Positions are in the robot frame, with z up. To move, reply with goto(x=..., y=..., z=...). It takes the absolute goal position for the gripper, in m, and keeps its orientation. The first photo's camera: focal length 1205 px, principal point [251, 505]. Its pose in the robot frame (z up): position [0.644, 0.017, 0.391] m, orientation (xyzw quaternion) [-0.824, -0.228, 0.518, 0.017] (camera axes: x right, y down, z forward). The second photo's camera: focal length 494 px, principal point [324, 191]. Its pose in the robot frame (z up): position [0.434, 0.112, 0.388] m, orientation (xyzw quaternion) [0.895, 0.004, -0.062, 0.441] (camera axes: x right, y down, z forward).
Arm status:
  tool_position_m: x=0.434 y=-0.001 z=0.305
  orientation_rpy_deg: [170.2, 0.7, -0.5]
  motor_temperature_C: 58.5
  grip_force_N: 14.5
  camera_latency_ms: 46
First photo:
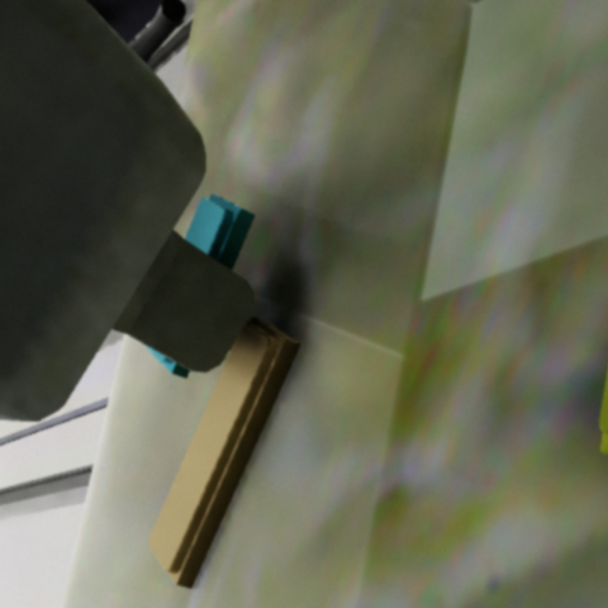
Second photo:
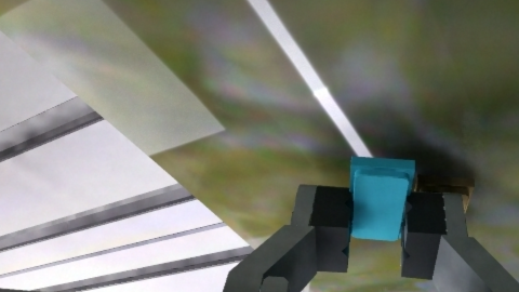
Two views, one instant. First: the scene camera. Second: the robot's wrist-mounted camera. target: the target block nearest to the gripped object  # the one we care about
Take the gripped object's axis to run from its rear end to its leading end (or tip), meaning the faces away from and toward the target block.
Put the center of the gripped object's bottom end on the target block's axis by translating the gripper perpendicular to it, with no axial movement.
goto(x=0.452, y=-0.026, z=0.305)
